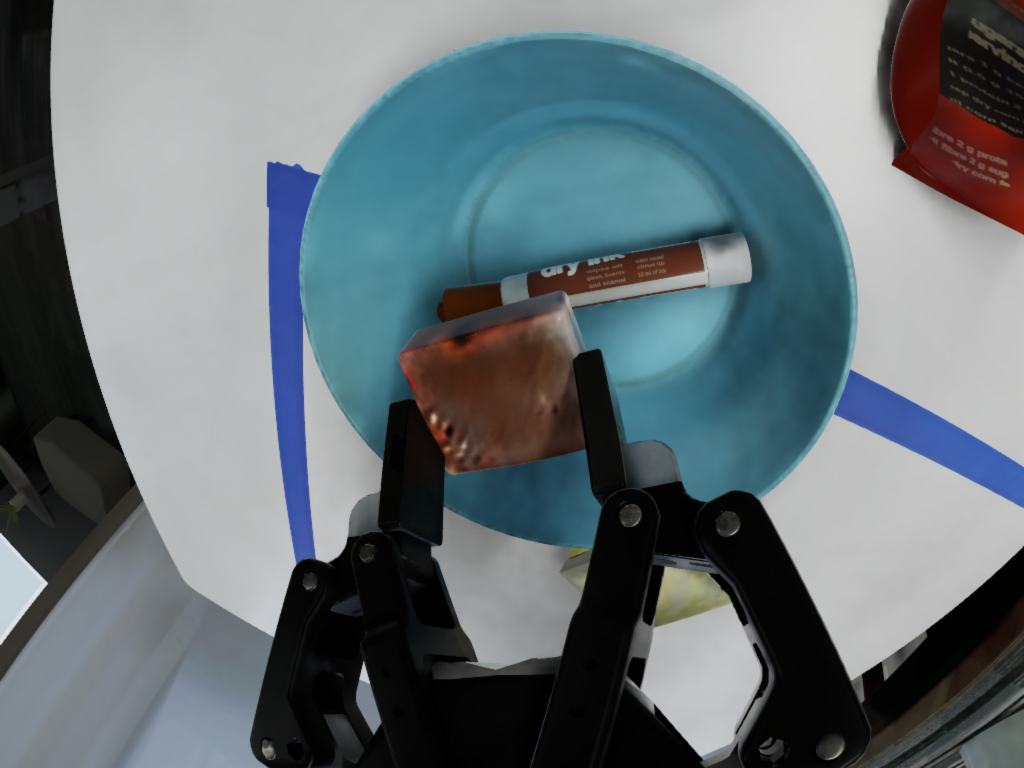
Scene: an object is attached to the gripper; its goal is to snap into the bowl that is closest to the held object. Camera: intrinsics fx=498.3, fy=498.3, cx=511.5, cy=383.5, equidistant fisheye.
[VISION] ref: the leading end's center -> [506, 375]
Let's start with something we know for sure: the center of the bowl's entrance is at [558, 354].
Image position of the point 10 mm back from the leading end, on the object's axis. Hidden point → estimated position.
[500, 395]
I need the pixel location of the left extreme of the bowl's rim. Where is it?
[306, 252]
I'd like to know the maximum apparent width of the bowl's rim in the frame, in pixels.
551
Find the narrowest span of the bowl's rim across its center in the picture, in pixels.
493
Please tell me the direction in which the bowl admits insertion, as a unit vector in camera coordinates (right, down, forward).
[0.25, -0.54, 0.80]
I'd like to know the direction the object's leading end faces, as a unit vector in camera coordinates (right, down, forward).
[0.15, -0.56, 0.81]
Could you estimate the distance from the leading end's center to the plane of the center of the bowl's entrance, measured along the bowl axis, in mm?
6
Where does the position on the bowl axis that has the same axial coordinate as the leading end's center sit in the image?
[554, 365]
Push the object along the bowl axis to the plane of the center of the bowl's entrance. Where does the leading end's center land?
[511, 364]
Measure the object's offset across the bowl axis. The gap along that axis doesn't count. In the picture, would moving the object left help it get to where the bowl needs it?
No
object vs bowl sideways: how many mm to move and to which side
12 mm, right
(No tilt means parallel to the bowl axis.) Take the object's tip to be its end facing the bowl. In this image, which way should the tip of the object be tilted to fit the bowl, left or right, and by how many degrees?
Right, 6 degrees
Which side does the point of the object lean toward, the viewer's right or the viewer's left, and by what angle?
The viewer's left, 6°
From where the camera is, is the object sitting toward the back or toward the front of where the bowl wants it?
back
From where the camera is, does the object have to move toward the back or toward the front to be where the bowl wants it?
front
